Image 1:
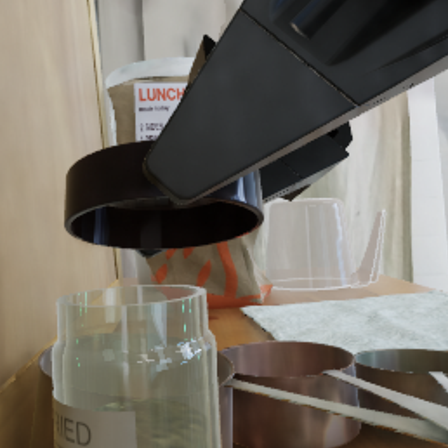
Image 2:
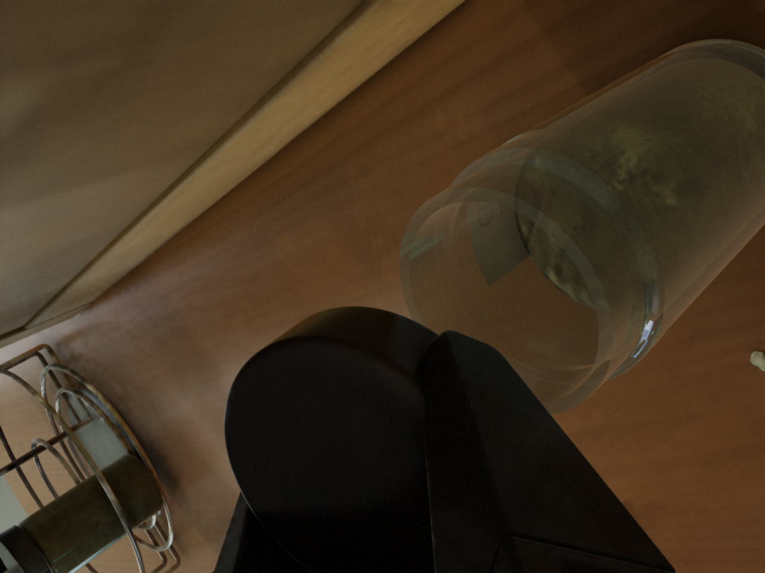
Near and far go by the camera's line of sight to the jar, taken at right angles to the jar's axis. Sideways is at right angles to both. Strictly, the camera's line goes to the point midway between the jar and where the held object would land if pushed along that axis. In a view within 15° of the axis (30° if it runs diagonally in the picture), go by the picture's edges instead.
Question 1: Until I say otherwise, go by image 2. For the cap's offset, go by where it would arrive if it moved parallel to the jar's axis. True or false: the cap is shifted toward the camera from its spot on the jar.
False
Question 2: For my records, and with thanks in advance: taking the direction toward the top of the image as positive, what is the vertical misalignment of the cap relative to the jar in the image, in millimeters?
-4 mm
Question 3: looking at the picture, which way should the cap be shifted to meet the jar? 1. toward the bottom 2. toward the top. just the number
2
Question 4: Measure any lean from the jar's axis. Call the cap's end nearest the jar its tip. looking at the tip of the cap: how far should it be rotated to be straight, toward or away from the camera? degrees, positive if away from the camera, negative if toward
-15°
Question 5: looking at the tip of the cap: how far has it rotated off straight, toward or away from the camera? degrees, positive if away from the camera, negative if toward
+15°
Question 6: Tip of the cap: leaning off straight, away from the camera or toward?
Away
